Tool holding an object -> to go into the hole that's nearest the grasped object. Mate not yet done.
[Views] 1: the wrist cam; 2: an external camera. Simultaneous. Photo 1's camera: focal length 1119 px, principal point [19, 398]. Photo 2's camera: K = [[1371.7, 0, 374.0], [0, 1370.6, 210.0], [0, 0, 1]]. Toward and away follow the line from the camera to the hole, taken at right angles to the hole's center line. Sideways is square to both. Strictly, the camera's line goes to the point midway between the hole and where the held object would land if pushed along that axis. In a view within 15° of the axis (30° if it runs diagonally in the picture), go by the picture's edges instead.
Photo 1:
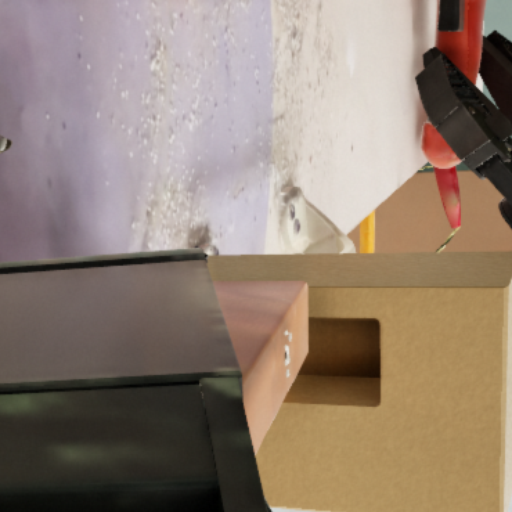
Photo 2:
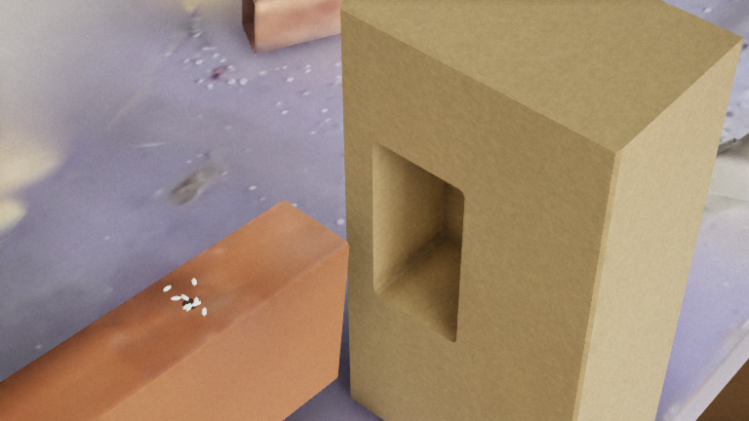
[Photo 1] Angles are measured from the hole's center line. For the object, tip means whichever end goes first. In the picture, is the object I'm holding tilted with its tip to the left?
Yes
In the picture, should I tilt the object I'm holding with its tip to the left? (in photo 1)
No
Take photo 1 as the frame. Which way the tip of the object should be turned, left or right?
It should be turned to the right.
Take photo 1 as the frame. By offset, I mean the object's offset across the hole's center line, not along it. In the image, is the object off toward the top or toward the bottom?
Top
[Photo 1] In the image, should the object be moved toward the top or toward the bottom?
Bottom
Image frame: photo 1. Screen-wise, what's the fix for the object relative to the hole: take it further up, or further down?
Take it further down on the screen.
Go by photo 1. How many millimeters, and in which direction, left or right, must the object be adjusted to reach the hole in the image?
13.4 mm, right
